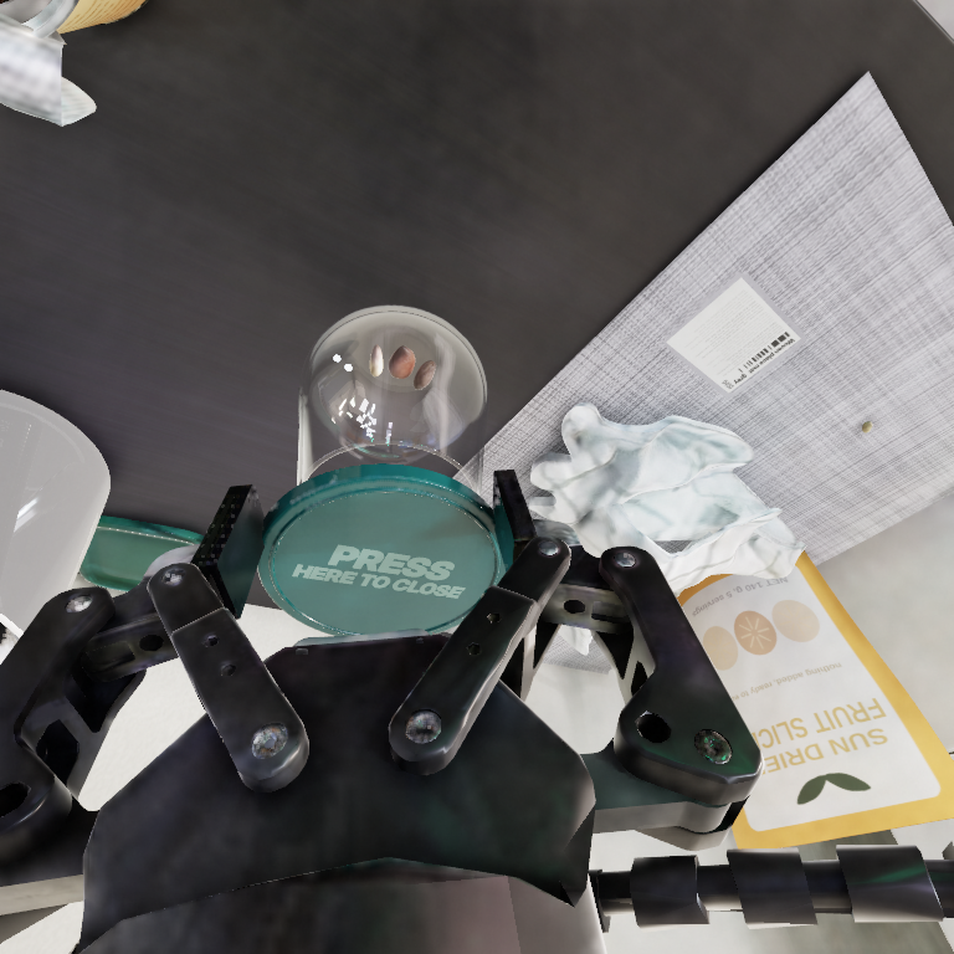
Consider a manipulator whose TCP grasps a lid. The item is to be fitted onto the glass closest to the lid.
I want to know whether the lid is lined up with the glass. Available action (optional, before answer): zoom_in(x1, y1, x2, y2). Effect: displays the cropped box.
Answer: zoom_in(230, 280, 650, 700)
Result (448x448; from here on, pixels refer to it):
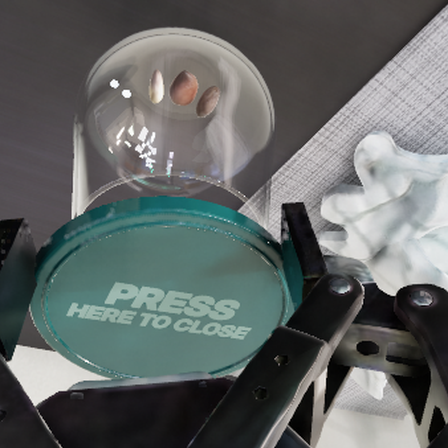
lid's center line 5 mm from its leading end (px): x=166, y=308

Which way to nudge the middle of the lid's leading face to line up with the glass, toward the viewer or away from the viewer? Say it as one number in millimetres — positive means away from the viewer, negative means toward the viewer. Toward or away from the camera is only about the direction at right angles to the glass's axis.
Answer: 0
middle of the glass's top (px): x=171, y=244
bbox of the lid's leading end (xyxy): [29, 195, 294, 372]

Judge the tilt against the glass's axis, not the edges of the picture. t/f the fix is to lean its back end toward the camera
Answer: false

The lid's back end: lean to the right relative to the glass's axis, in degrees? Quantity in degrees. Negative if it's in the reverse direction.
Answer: 2

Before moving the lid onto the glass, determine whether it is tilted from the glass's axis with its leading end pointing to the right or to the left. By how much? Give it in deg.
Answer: left, 2 deg
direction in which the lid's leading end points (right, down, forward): [-0.11, -0.64, 0.76]
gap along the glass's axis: 24 mm
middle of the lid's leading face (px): x=166, y=296
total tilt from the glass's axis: 6 deg
